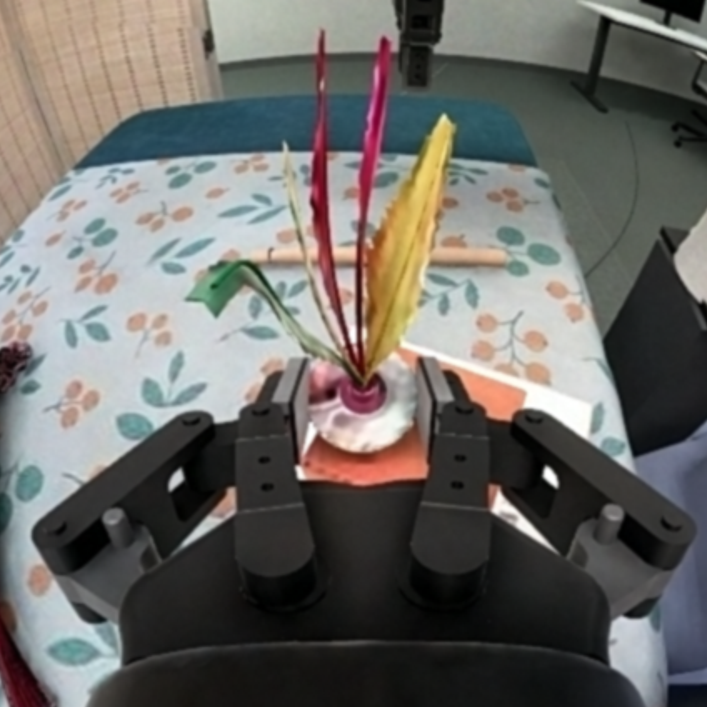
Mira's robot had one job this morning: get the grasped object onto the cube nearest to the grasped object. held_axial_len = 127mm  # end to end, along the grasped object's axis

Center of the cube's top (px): (421, 426)
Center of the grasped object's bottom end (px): (365, 403)
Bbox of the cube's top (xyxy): [297, 334, 528, 538]
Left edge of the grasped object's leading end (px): (313, 399)
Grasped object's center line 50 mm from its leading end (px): (364, 339)
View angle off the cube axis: 28°
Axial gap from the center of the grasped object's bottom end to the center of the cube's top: 1.0 cm
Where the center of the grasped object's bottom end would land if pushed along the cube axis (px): (366, 416)
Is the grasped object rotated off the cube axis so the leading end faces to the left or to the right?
Left
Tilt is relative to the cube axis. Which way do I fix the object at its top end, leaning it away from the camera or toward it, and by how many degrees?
Away from the camera, 10°
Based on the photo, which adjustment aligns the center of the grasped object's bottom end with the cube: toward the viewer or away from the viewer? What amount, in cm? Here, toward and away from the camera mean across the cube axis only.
Toward, 0.3 cm
